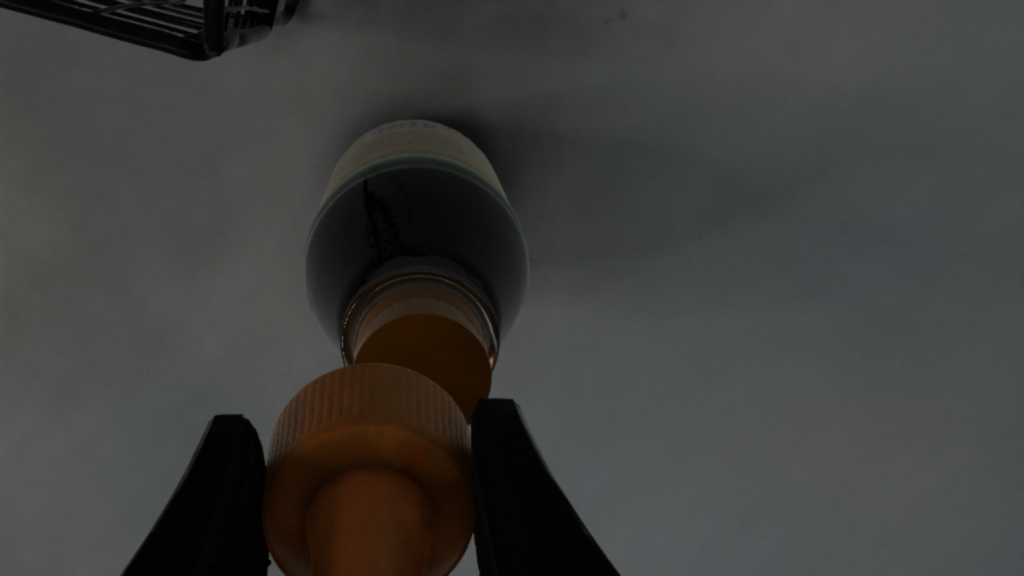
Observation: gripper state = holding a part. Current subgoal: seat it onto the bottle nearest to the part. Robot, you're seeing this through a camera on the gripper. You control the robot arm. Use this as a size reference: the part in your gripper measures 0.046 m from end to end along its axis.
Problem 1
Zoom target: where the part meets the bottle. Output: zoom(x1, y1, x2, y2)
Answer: zoom(190, 176, 590, 576)
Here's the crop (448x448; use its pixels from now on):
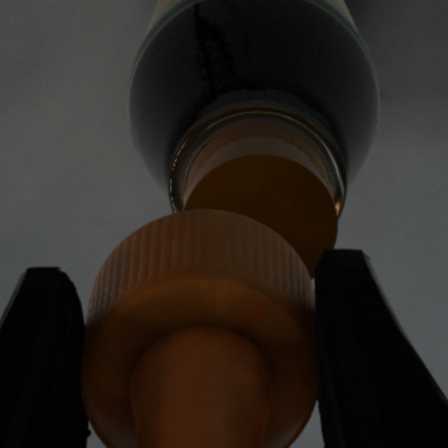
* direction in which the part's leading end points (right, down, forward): [-0.12, -0.30, 0.95]
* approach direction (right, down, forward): [-0.11, -0.30, 0.95]
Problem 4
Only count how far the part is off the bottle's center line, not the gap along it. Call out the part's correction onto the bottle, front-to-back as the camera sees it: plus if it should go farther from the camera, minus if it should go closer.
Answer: -3 mm
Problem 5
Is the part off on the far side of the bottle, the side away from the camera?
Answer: Yes
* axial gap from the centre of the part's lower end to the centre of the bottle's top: 24 mm
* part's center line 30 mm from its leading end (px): (200, 433)
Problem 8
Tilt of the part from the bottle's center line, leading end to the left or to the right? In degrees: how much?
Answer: left, 1 degree
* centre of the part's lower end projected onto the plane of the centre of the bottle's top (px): (208, 243)
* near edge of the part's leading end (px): (204, 207)
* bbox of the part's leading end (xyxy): [89, 207, 315, 409]
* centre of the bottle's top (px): (260, 228)
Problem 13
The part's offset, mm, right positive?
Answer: -8 mm
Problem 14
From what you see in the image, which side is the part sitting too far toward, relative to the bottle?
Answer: The left
